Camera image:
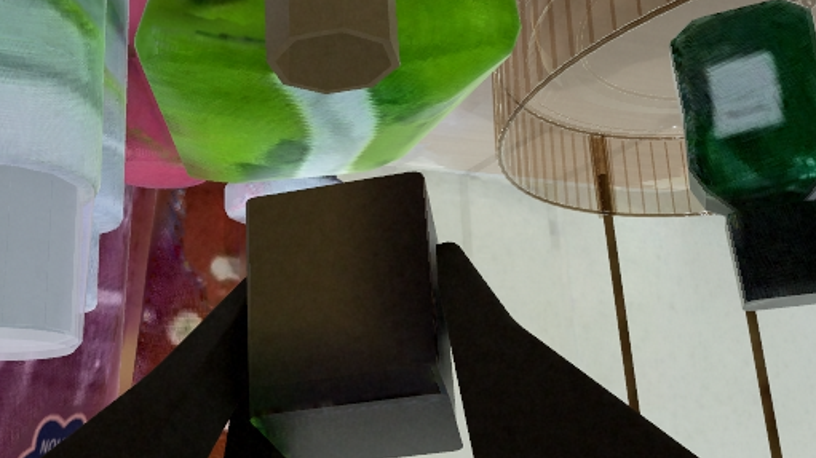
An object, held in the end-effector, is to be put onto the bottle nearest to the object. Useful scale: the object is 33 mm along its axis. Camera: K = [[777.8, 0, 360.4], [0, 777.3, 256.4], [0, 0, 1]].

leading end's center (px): [352, 238]
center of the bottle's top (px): [334, 63]
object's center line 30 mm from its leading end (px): [362, 412]
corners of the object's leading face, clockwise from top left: [241, 199], [422, 169], [444, 271], [295, 293]
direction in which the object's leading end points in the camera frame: [-0.06, -0.86, 0.51]
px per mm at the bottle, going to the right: 5.7
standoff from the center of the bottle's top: 32 mm
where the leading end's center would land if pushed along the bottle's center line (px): [343, 64]
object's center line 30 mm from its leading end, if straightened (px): [361, 423]
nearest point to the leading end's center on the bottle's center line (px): [342, 238]
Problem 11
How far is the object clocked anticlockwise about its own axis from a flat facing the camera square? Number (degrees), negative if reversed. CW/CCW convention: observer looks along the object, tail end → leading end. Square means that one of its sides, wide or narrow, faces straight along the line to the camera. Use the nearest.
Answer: 10
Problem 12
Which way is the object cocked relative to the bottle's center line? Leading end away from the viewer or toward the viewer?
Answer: away
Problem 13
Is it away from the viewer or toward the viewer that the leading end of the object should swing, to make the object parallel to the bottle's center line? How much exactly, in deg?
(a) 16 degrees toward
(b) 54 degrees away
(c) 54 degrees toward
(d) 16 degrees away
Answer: a
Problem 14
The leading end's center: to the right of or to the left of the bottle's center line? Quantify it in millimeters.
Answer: right, 2 mm
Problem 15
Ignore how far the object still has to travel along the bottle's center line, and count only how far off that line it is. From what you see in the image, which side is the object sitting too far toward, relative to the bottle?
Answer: The right
